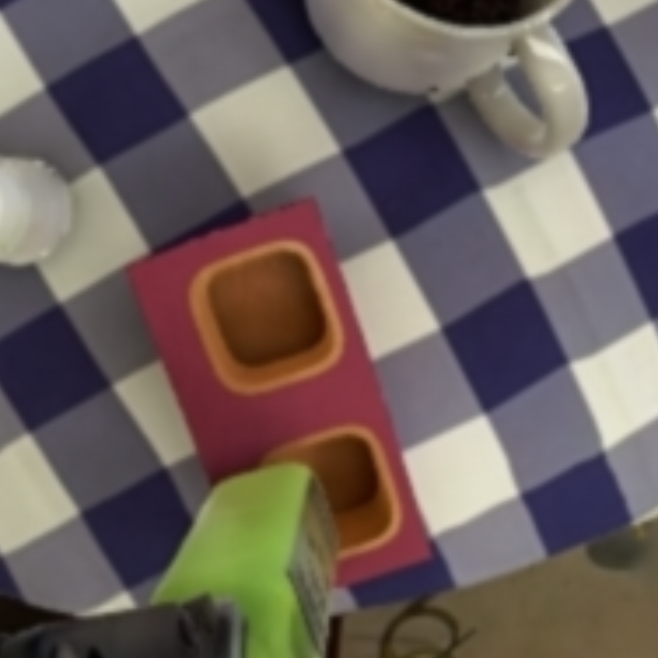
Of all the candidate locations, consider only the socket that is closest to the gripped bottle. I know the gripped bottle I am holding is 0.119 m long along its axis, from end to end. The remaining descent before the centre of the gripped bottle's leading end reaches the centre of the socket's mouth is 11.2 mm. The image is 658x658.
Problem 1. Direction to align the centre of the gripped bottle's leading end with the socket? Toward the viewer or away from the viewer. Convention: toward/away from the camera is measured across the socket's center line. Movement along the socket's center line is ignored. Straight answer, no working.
Toward
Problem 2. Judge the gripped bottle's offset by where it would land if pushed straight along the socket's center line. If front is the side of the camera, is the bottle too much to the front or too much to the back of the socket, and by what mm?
Too much to the back, 2.3 mm.
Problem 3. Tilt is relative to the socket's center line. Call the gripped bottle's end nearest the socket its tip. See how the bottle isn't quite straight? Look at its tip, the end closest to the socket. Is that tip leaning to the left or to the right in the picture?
Right
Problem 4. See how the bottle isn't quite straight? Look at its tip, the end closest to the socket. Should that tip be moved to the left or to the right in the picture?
Left
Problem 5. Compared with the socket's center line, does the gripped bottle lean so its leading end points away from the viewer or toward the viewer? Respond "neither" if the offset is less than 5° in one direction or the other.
neither
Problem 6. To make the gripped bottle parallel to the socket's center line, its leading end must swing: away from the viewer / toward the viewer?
Away
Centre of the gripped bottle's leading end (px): (275, 521)
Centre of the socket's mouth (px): (330, 497)
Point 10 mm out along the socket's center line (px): (332, 506)
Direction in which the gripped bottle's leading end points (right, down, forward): [0.23, -0.37, 0.90]
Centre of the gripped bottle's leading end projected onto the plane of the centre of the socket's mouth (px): (275, 510)
